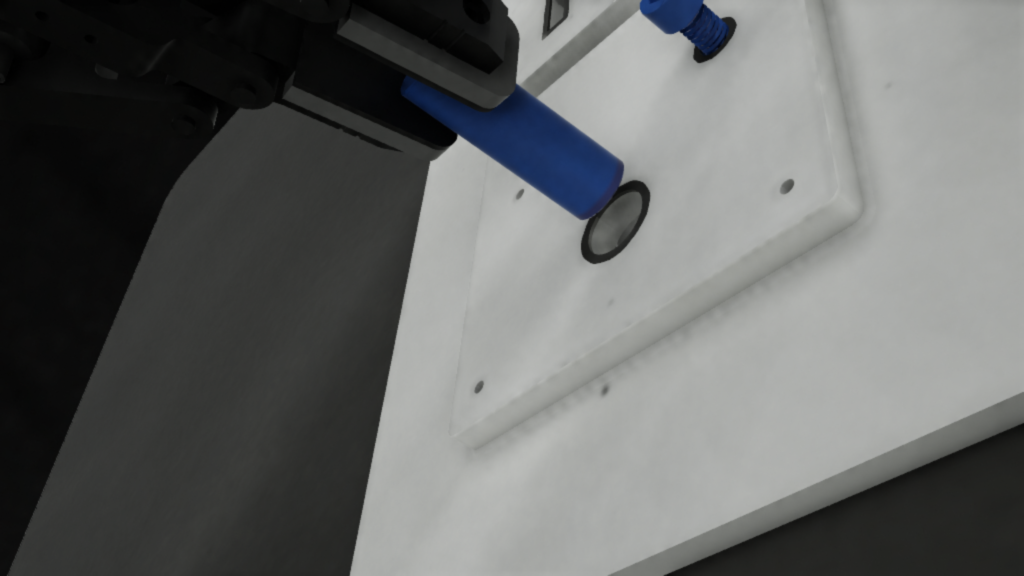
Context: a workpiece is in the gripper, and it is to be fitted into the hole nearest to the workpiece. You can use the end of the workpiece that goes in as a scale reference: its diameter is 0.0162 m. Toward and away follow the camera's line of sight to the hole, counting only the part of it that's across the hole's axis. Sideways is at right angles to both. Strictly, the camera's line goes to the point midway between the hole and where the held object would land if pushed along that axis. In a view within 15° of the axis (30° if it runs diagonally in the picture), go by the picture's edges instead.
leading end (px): [601, 191]
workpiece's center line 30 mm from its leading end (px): [496, 114]
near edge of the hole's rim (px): [630, 233]
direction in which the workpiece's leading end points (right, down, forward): [0.78, 0.52, 0.34]
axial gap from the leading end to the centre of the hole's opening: 6.4 mm
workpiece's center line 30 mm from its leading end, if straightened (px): [500, 116]
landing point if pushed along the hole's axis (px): [621, 205]

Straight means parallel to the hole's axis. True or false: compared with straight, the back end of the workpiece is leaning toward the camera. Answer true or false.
false

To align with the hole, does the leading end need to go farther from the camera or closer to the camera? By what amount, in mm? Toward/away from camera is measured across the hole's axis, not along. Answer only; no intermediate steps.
closer, 1.8 mm
